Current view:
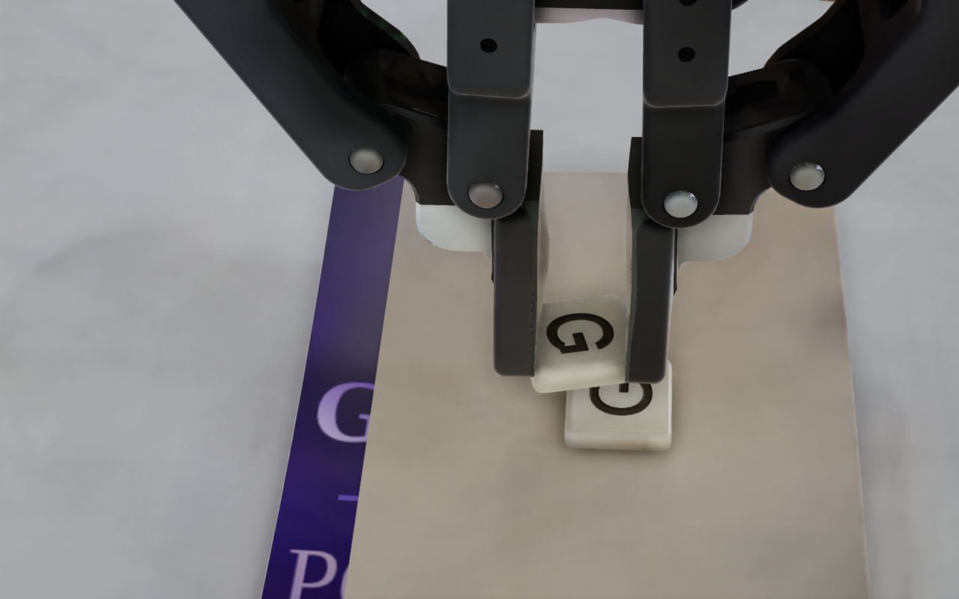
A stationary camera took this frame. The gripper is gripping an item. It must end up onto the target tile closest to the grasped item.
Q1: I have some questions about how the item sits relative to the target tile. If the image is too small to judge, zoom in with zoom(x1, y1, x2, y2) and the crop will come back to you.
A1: zoom(390, 210, 720, 540)
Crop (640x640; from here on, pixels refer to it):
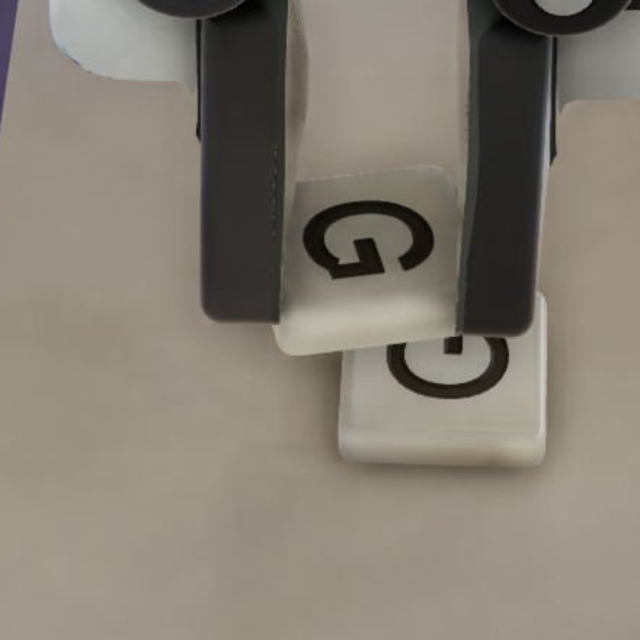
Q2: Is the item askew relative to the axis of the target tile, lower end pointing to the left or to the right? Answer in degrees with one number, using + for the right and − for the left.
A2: -1
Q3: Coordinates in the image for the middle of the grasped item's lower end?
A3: (364, 278)
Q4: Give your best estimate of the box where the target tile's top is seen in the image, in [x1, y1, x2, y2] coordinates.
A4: [336, 277, 548, 444]
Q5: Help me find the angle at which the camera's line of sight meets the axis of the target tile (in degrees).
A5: 39 deg
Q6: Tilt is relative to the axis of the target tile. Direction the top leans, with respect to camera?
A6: Away from the camera.
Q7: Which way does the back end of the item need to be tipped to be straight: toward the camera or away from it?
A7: The back end needs to be tipped toward the camera.
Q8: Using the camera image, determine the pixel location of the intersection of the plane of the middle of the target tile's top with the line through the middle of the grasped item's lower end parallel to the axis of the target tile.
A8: (364, 378)
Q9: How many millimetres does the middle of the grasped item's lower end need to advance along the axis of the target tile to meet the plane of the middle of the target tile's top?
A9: 14.7 mm
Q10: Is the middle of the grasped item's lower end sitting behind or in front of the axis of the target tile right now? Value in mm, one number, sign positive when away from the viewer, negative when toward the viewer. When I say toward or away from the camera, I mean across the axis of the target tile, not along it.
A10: -2.5
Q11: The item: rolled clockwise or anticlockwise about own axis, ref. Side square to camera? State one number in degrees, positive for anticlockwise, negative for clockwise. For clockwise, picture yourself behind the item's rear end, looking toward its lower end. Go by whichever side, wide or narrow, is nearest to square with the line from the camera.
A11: +14
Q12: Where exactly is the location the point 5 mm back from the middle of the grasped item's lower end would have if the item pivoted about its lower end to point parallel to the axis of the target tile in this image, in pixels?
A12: (364, 242)
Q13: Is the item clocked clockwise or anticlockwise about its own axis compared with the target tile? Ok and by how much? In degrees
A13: anticlockwise, 15 deg
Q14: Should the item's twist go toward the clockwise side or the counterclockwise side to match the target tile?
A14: clockwise
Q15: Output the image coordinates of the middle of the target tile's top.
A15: (444, 358)
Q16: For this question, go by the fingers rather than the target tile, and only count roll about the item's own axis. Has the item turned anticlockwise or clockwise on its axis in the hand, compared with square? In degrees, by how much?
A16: anticlockwise, 14 deg
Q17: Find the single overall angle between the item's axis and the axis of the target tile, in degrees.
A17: 10 deg
